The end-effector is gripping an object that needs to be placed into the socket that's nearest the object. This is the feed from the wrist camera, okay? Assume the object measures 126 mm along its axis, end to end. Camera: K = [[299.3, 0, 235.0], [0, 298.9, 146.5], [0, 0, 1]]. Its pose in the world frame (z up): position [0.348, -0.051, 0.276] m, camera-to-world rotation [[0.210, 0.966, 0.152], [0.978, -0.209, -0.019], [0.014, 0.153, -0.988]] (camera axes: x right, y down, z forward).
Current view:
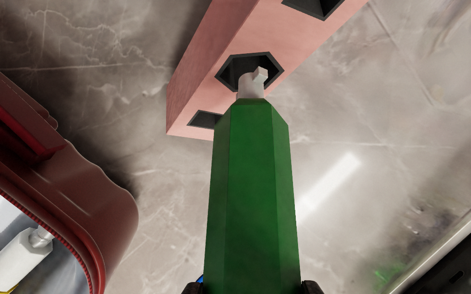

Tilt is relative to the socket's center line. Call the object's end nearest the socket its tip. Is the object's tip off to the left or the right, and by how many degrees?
The right, 5°
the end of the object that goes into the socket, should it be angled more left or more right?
left
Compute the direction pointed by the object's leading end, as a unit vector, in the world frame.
[-0.74, 0.19, -0.65]
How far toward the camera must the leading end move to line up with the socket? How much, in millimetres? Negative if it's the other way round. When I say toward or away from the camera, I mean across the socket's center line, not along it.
-10.6
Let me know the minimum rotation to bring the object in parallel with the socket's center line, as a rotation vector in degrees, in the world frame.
[-2, 9, 5]
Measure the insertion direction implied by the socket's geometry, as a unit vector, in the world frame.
[-0.84, 0.11, -0.52]
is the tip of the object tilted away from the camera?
yes
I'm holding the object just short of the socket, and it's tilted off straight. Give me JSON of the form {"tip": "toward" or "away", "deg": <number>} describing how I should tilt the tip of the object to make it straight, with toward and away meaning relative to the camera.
{"tip": "toward", "deg": 9}
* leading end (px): (250, 81)
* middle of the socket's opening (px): (249, 73)
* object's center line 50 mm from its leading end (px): (251, 174)
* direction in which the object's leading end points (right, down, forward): [0.02, -0.85, 0.52]
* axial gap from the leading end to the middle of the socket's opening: 12.1 mm
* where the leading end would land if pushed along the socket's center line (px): (248, 60)
